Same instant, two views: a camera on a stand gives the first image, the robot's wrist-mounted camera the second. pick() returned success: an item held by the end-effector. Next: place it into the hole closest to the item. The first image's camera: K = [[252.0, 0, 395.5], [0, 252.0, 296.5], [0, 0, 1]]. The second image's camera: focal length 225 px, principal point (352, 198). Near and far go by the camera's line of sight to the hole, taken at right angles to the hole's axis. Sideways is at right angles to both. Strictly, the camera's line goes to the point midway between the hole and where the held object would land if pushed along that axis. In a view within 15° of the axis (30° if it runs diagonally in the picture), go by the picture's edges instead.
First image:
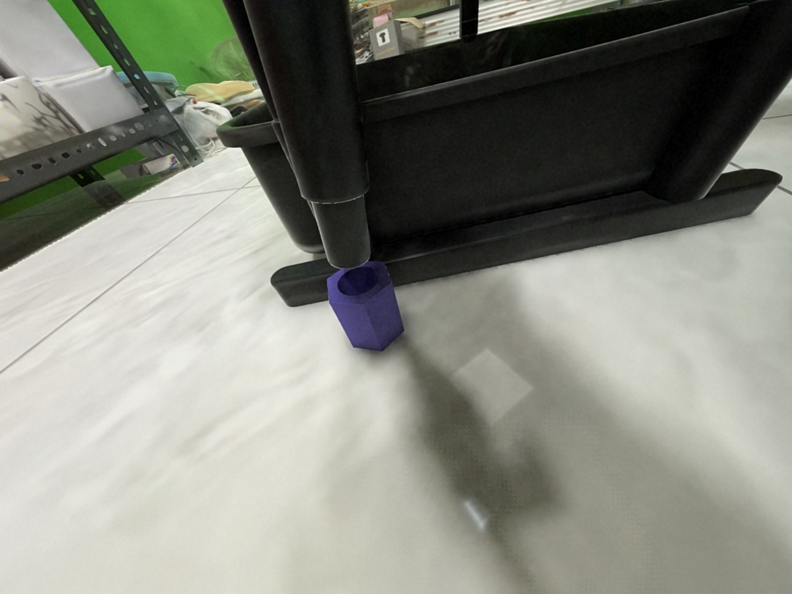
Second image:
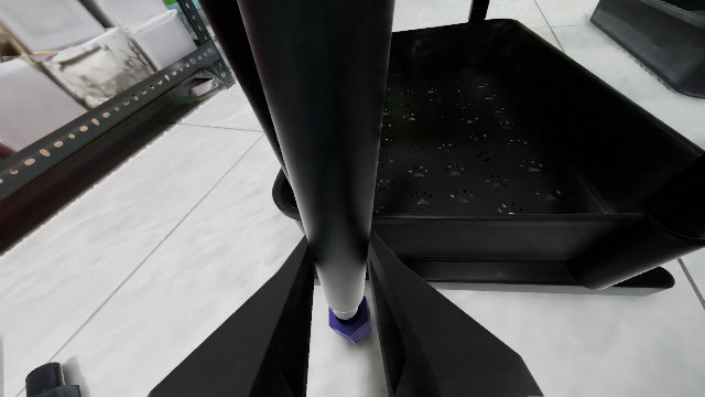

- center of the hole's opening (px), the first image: (357, 280)
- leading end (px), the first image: (349, 257)
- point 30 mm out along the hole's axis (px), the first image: (339, 233)
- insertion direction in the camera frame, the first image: [0.18, 0.69, 0.70]
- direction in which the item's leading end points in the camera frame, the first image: [0.04, 0.72, 0.69]
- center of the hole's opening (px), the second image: (347, 310)
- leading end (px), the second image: (345, 305)
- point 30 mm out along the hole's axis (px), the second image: (341, 300)
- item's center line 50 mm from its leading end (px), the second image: (343, 283)
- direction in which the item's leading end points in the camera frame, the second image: [0.00, 0.65, 0.76]
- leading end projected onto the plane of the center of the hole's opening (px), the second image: (348, 310)
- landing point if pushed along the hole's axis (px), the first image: (358, 280)

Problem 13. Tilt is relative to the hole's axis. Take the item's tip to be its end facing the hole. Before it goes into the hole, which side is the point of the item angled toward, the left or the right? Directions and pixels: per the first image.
It's angled toward the left.

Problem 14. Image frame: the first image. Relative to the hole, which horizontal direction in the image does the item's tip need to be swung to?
Right
